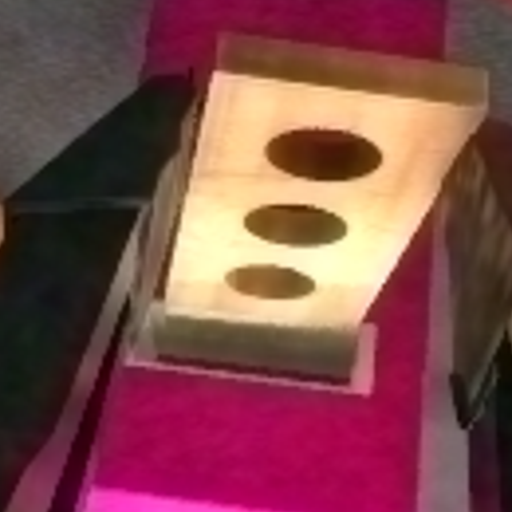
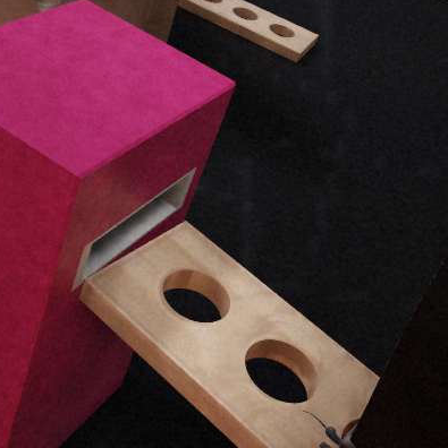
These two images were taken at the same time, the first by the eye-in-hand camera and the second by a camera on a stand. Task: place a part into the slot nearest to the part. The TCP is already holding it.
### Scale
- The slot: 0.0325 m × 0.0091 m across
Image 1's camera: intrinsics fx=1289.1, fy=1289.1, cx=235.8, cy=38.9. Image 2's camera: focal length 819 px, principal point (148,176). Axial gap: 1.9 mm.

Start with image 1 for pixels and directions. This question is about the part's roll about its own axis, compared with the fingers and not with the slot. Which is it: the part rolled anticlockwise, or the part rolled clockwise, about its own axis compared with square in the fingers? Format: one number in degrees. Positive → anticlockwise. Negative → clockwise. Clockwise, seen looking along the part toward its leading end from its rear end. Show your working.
Across its leading end, its midline runs from (165,289) to (355,314)
Square in the fingers, that would run from (165,287) to (355,316)
So it's rolled about 1° anticlockwise
Final answer: 1
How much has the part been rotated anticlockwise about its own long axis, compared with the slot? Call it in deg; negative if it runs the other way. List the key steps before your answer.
Across its leading end, its midline runs from (165,289) to (355,314)
Matched to the slot, that would run from (166,285) to (355,318)
So it's rolled about 2° anticlockwise
Final answer: 2
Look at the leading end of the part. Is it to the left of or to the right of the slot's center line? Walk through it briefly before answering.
Leading end at (260,301), slot at (246,343)
Gap along the axis ≈ 1.9 mm
Pushed straight in, it lands at (260,306)
Its miss has a component of 15.6 px to the right
Scale that way ≈ 6.75 px/mm
Offset = 15.6 / 6.75 = 2.3 mm
Final answer: Right
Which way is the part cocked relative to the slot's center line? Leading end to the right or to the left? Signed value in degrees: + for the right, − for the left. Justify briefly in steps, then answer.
Leading end at (260,301)
50 mm back along its center line: (319,151)
If it were straight, that would be at (257,154)
The difference has a component of 62.5 px to the right
At about 8.69 px/mm, that's 62.5 / 8.69 = 7.2 mm
Its rear end leans asin(7.2 / 50) = 8° that way, so its leading end points to the left
Final answer: -8
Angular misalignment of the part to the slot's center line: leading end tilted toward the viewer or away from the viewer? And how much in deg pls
0 degrees
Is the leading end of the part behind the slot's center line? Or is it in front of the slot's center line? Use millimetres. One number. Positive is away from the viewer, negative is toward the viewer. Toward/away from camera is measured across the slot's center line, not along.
5.7
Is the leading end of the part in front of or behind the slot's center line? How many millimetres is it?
Behind, 5.7 mm
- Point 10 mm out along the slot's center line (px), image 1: (245,321)
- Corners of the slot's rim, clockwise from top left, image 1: (143,301), (359,327), (354,388), (132,360)
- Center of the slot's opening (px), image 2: (138,224)
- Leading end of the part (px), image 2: (134,256)
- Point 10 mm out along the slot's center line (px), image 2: (182,253)
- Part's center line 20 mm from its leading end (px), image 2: (214,325)
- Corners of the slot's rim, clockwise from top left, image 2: (92,243), (189,173), (176,209), (80,282)
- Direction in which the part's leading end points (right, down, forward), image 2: [-0.71, -0.57, 0.41]
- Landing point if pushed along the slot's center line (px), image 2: (126,251)
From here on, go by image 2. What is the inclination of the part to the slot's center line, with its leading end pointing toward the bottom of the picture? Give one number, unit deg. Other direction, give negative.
-7
